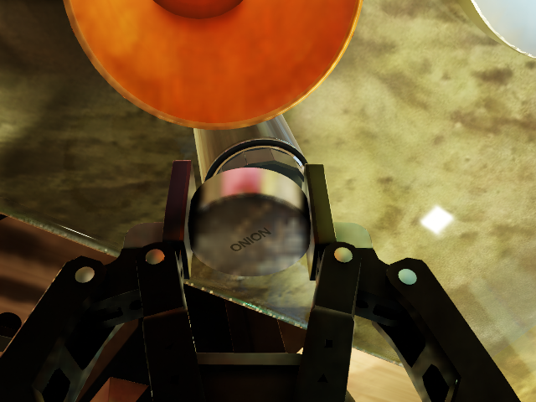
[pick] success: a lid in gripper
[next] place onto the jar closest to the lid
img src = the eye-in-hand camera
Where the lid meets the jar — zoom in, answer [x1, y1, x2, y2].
[170, 150, 390, 370]
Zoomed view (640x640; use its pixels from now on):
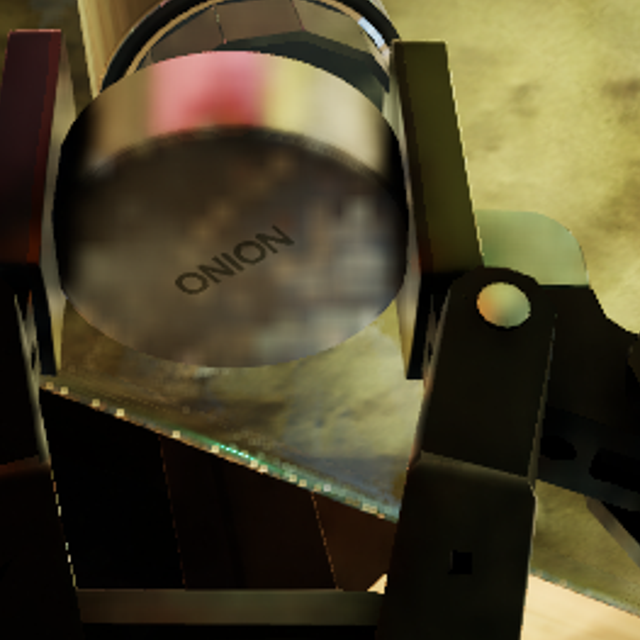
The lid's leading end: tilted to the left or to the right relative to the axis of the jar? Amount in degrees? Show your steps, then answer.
Leading end at (231, 184)
10 mm back along its center line: (231, 243)
If it were straight, that would be at (245, 234)
The difference has a component of 16.5 px to the left
At about 8.38 px/mm, that's 16.5 / 8.38 = 2.0 mm
Its tail end leans asin(2.0 / 10) = 12° that way, so its leading end points to the right
Answer: right, 12 degrees
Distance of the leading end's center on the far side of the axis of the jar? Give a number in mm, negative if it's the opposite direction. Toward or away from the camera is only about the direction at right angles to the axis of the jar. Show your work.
Leading end at (231, 184), jar at (272, 156)
Gap along the axis ≈ 5.0 mm
Pushed straight on, it lands at (225, 161)
Its miss has a component of 9.5 px nearer to the camera
Scale that way ≈ 6.2 px/mm
Offset = 9.5 / 6.2 = 1.5 mm
Answer: -1.5
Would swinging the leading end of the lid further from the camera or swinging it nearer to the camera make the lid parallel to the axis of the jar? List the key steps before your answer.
Leading end at (231, 184)
10 mm back along its center line: (231, 243)
If it were straight, that would be at (245, 234)
The difference has a component of 6.2 px further from the camera
At about 6.39 px/mm, that's 6.2 / 6.39 = 1.0 mm
Its tail end leans asin(1.0 / 10) = 6° that way, so its leading end points nearer to the camera
Answer: further
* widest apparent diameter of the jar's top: 289 px
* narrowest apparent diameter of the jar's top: 228 px
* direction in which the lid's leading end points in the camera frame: [-0.03, -0.69, 0.72]
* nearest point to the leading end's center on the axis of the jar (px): (279, 179)
